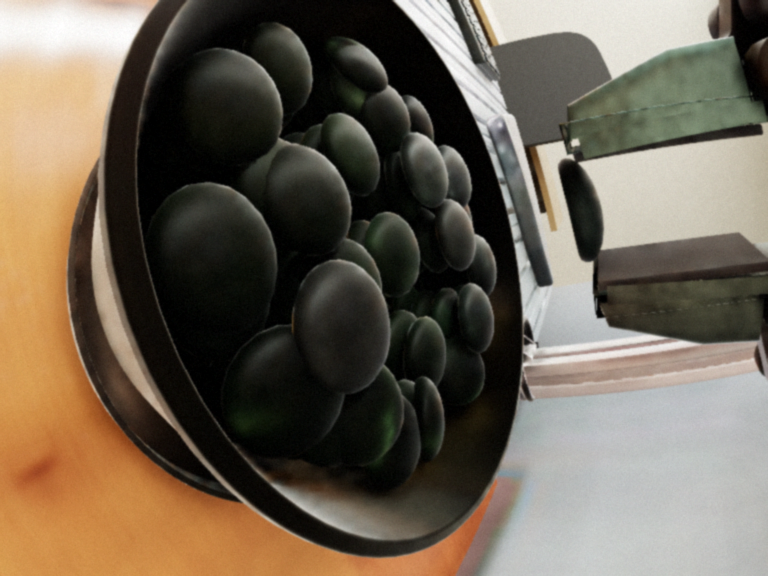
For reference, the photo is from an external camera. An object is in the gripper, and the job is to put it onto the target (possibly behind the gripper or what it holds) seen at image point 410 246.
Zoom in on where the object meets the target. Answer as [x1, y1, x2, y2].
[350, 40, 660, 350]
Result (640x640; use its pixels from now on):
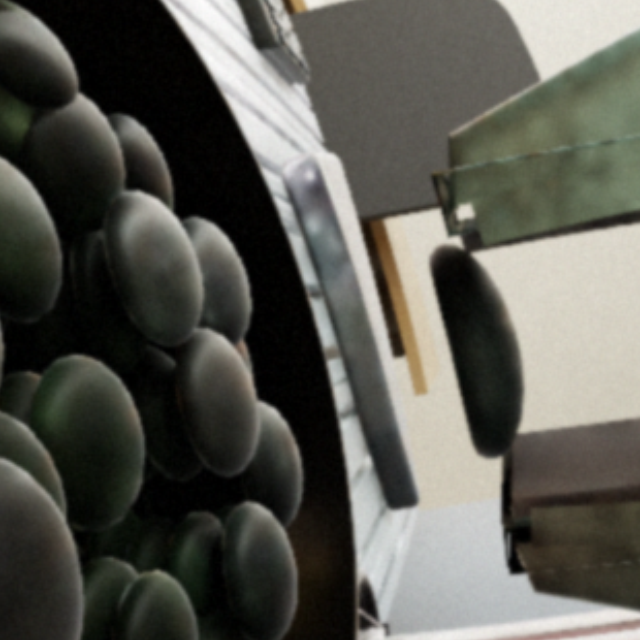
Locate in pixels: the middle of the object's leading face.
[453, 354]
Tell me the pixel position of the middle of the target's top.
[124, 426]
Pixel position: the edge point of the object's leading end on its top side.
[425, 249]
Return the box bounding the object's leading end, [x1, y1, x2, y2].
[424, 249, 476, 461]
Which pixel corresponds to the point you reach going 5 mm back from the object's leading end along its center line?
[501, 344]
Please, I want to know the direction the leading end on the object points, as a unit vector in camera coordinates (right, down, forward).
[-0.83, 0.17, 0.54]
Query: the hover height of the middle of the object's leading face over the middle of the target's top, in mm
38 mm
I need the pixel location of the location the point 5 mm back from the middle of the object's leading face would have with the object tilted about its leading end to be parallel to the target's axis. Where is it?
[501, 344]
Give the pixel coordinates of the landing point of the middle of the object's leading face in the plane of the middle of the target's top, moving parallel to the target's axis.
[118, 430]
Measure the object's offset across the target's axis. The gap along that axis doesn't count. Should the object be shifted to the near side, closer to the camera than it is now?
No
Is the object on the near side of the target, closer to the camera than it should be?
Yes
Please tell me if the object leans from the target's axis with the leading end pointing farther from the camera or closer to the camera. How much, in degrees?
Closer, 0.2 degrees
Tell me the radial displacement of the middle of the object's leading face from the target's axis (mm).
2 mm
